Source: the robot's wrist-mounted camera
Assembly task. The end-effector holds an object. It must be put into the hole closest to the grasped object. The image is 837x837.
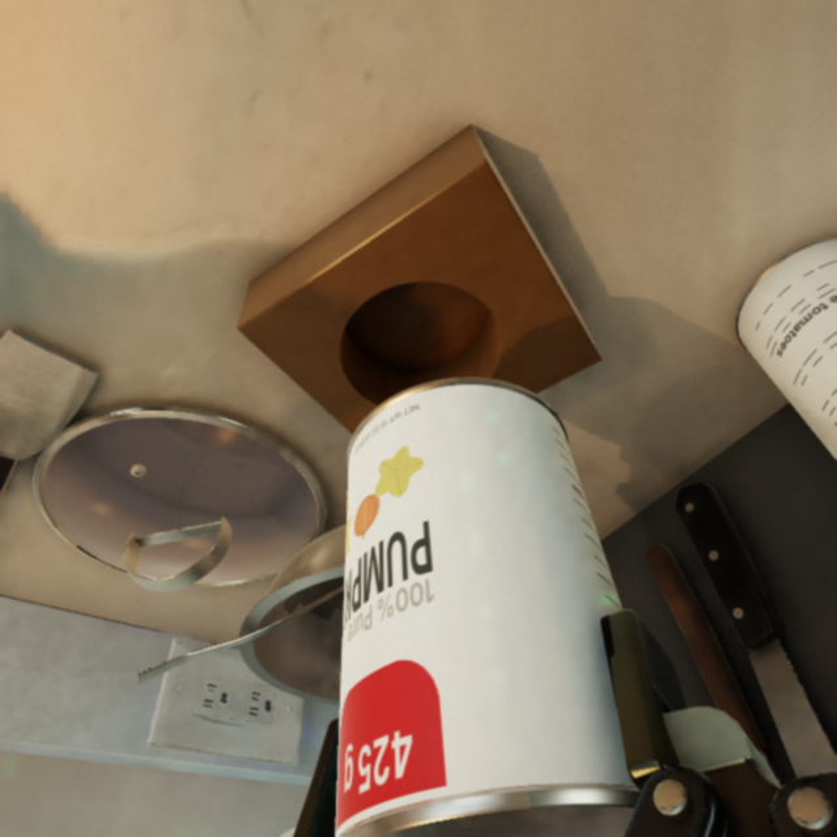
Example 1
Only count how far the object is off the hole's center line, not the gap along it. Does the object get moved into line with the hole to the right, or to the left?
left
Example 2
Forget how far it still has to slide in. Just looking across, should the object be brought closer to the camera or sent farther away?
farther away
